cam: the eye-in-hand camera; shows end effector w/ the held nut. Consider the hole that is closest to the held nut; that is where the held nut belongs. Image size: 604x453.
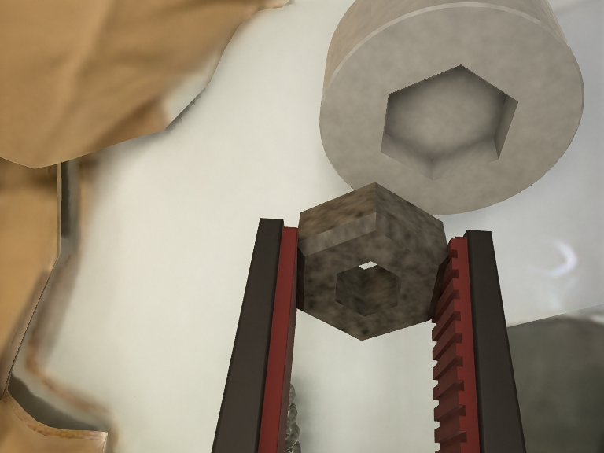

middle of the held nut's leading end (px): (367, 243)
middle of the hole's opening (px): (445, 128)
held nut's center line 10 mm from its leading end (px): (367, 272)
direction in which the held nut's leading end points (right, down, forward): [0.09, -0.58, 0.81]
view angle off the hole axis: 37 degrees
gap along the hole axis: 33.3 mm
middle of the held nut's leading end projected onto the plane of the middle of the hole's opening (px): (368, 150)
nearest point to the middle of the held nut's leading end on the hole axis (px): (459, 223)

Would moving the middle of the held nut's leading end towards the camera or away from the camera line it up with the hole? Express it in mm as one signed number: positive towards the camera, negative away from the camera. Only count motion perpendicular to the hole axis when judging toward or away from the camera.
5.1

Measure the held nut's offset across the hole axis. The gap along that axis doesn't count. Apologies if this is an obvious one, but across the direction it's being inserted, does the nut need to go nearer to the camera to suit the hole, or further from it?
nearer

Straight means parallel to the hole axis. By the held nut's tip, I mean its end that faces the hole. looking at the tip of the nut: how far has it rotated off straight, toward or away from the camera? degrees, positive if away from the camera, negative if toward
+11°

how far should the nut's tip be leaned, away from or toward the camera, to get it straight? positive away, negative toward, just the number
-11°

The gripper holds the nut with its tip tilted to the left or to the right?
The tip is tilted to the left.

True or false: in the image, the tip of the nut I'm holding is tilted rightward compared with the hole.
False
